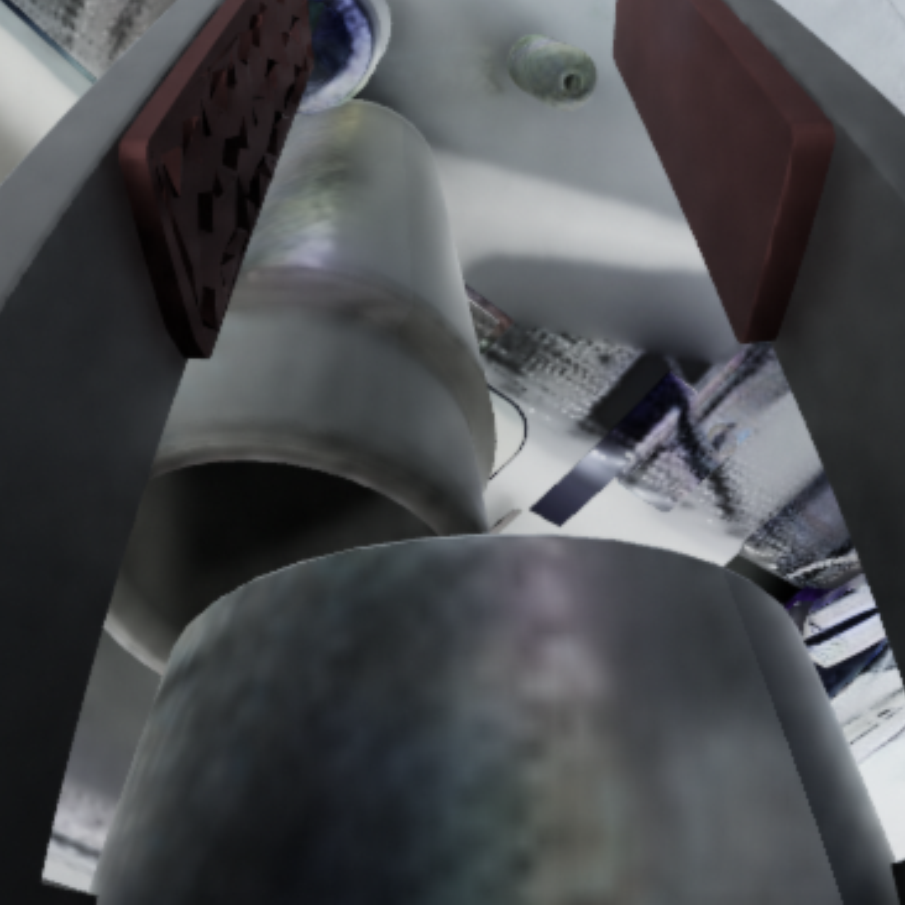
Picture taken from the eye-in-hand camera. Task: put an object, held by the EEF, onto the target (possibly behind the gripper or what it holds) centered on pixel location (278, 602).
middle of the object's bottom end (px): (488, 734)
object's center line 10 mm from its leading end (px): (491, 817)
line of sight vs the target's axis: 48.7°
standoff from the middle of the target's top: 0.0213 m
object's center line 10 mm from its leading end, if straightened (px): (500, 815)
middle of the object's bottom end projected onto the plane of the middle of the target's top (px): (468, 593)
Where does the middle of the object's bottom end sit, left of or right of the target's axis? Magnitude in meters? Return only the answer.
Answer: 0.0229 m right
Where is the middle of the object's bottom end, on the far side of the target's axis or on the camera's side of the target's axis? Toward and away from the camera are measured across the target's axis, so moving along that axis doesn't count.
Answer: camera's side
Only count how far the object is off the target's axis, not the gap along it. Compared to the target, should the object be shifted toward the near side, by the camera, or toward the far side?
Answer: Toward the far side, 2.7 mm.
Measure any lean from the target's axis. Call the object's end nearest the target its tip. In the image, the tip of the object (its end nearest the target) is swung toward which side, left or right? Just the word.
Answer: right
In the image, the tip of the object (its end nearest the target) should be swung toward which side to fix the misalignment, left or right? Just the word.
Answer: left
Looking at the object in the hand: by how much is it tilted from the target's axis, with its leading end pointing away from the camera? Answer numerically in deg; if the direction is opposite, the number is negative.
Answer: -2.7
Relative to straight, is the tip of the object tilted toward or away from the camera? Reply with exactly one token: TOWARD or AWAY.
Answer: TOWARD
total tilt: 5.1°
